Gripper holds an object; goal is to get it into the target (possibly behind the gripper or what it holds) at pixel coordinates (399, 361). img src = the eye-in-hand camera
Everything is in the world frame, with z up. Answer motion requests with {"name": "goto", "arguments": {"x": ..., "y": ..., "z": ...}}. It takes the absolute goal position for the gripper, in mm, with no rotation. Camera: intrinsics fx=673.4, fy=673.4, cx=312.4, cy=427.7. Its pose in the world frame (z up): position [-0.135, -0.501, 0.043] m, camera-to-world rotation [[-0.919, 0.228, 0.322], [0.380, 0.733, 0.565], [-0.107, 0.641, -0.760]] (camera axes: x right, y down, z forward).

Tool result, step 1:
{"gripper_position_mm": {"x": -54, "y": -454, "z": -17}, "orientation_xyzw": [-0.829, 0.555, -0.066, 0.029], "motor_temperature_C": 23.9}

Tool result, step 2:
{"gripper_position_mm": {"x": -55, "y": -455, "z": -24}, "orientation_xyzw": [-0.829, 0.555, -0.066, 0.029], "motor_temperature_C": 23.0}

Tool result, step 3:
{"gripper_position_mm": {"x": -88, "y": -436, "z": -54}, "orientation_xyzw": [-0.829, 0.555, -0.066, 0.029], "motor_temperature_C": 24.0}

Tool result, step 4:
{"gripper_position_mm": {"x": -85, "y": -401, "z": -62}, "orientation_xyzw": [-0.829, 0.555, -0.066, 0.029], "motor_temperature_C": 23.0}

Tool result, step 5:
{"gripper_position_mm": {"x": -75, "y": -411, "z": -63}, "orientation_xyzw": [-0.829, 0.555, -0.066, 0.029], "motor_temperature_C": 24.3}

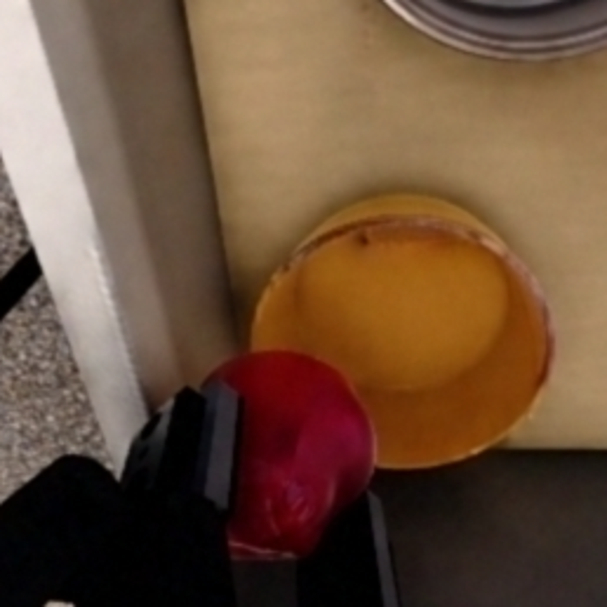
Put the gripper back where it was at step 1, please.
{"name": "goto", "arguments": {"x": -54, "y": -454, "z": -17}}
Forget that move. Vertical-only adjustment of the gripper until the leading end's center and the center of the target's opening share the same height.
{"name": "goto", "arguments": {"x": -75, "y": -411, "z": -90}}
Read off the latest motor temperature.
24.3 C
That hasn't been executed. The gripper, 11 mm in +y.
{"name": "goto", "arguments": {"x": -75, "y": -400, "z": -63}}
